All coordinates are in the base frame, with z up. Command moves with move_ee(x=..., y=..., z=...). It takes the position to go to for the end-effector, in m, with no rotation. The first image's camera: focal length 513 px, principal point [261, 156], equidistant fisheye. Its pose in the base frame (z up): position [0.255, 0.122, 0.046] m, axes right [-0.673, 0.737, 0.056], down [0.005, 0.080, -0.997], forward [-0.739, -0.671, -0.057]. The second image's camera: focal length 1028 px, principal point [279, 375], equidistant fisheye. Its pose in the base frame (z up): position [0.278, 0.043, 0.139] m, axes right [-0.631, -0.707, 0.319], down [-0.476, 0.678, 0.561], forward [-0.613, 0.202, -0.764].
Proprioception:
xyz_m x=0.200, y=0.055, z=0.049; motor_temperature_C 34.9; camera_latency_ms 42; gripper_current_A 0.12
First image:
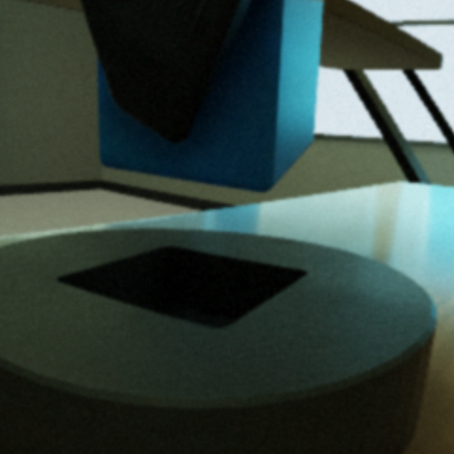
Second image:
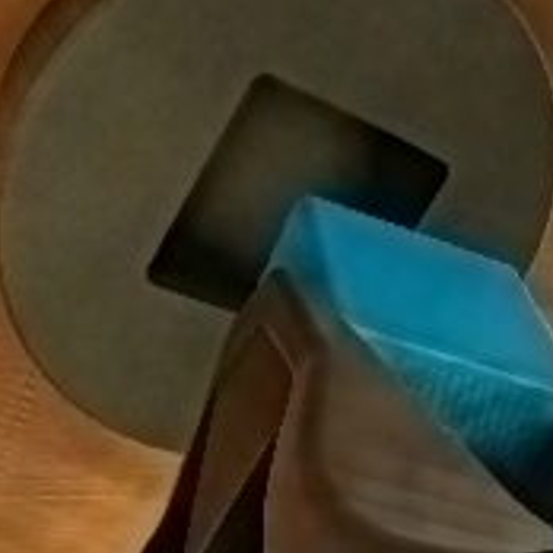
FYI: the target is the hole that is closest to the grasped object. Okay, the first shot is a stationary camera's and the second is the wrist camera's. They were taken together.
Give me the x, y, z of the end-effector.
x=0.200, y=0.055, z=0.049
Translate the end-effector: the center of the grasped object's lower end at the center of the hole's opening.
move_ee(x=0.203, y=0.053, z=0.027)
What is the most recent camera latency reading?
42 ms
